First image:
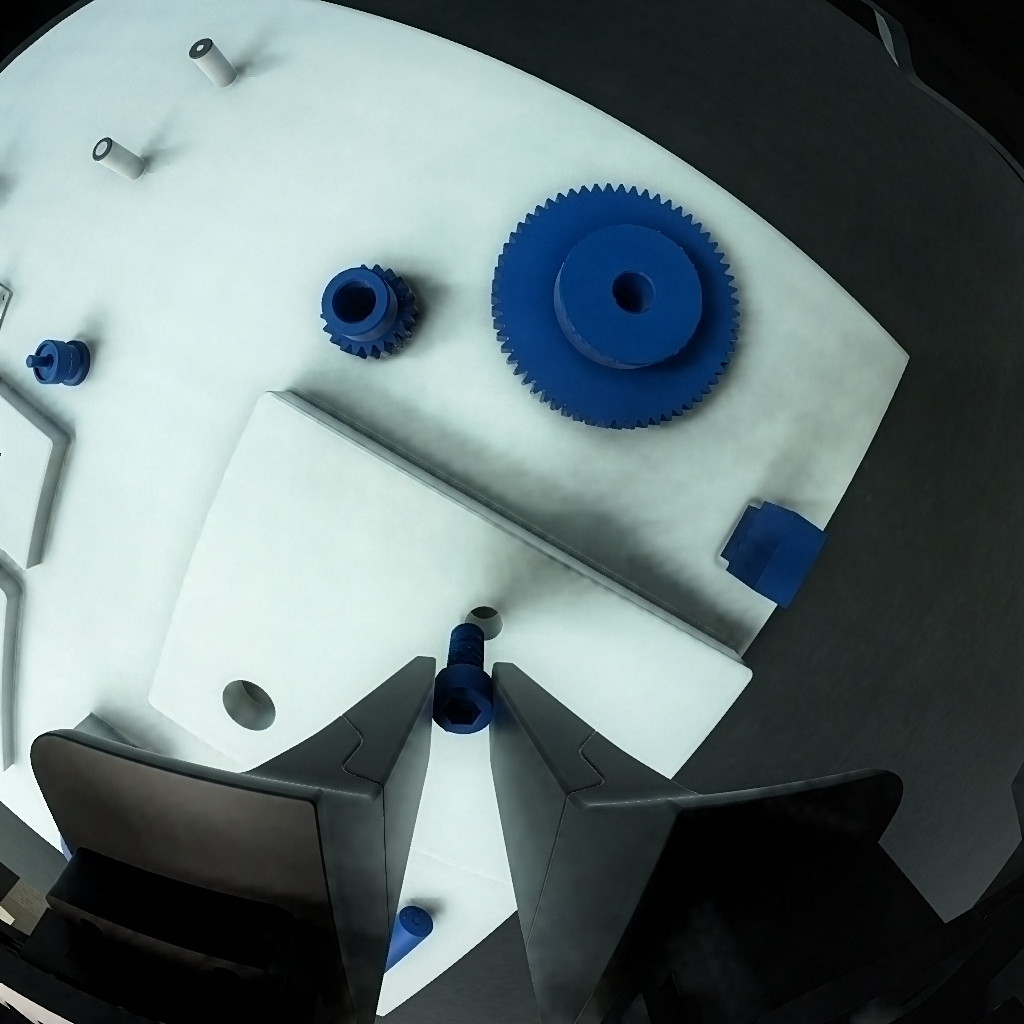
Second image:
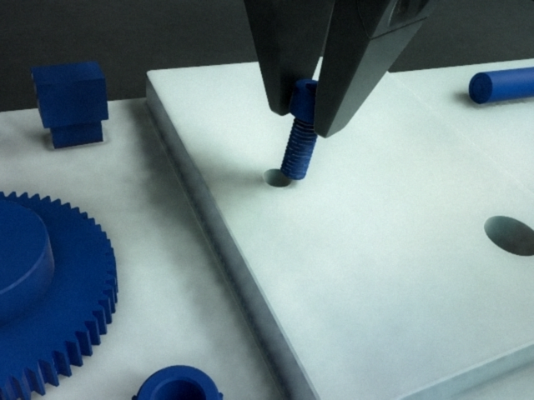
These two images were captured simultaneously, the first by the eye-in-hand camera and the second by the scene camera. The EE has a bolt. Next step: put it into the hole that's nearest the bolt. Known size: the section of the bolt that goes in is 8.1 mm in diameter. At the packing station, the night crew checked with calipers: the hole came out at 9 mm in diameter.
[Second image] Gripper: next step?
Swing the bolt's tail end 4° to the left and 7° toward the viewer, pivoting on its leading end. Move the bolt 4.4 mm to the left. Then push it straight in.
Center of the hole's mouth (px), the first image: (484, 623)
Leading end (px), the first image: (467, 635)
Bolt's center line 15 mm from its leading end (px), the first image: (464, 672)
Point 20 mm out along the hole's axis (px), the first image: (483, 661)
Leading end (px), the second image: (292, 173)
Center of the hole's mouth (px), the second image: (277, 177)
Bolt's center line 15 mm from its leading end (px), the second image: (305, 130)
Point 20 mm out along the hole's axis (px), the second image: (287, 123)
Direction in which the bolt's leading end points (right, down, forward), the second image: [-0.21, 0.80, 0.56]
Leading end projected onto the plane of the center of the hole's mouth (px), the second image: (291, 180)
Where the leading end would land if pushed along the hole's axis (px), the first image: (468, 630)
